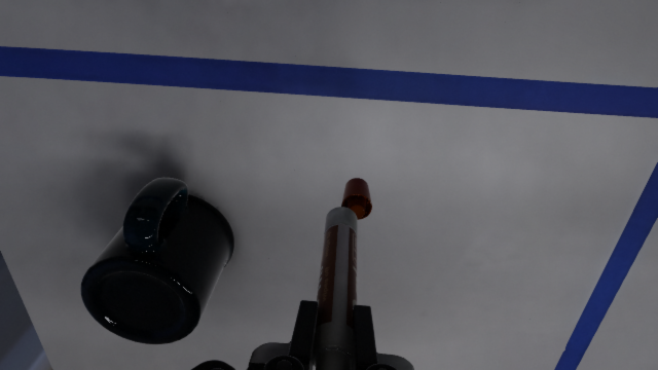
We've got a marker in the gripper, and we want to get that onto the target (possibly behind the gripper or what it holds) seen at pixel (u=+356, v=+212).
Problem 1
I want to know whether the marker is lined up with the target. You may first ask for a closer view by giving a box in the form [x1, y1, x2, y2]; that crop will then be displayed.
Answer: [280, 180, 390, 290]
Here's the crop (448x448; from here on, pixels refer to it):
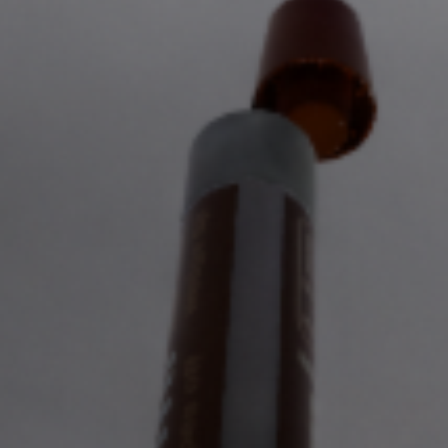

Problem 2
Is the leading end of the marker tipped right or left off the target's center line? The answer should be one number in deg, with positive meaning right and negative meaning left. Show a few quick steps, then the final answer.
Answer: Leading end at (252, 162)
50 mm back along its center line: (237, 415)
If it were straight, that would be at (240, 419)
The difference has a component of 2.7 px left
At about 9.03 px/mm, that's 2.7 / 9.03 = 0.3 mm
Its tail end leans asin(0.3 / 50) = 0° that way
=> 0

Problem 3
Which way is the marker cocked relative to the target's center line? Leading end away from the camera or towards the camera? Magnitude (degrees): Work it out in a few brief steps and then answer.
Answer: If it were straight, the marker would be seen about 35° from end-on
It's seen about 34° from end-on
Its tail end leans 35 - 34 = 1° towards the camera, so its leading end points away from the camera
=> away, 1°

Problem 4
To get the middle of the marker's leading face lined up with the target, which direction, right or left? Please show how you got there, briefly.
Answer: Leading end at (252, 162), target at (313, 131)
Gap along the axis ≈ 11.8 mm
Pushed straight on, it lands at (254, 115)
Its miss has a component of 59.4 px left
Scale that way ≈ 7.03 px/mm
Offset = 59.4 / 7.03 = 8.4 mm
=> right

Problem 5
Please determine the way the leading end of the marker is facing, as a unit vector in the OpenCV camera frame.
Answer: [0.06, -0.49, 0.87]

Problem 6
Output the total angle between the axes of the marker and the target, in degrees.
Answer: 1°
